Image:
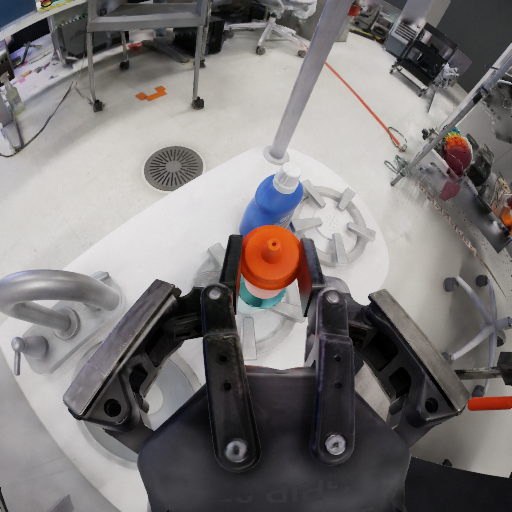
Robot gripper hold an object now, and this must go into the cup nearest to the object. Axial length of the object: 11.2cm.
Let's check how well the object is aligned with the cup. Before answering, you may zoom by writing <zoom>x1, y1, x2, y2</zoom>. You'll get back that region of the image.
<zoom>200, 180, 360, 340</zoom>
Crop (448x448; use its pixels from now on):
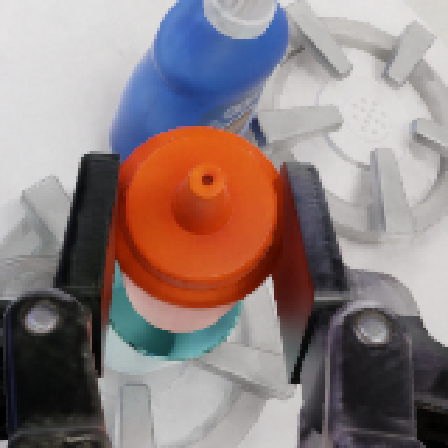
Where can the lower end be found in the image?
[181, 275]
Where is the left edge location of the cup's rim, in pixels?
[100, 281]
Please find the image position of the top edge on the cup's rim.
[171, 219]
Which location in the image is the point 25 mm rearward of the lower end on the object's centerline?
[185, 263]
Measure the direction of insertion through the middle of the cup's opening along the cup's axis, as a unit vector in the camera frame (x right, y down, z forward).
[-0.21, 0.36, 0.91]
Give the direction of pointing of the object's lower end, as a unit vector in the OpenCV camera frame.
[0.00, 0.22, 0.98]
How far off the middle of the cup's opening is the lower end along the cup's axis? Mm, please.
Hard to tell at this size: roughly 4 to 28 mm. A closer look would settle it.
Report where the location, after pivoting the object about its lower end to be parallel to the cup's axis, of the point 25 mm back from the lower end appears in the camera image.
[204, 249]
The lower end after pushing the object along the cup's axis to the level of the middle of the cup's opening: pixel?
[171, 287]
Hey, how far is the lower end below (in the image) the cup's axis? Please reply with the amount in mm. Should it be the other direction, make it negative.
0.2
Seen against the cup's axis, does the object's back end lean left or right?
left
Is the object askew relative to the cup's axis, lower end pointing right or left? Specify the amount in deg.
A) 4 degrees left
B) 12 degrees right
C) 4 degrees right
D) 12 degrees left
B
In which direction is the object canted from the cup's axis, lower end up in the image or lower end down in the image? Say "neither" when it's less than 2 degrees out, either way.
up
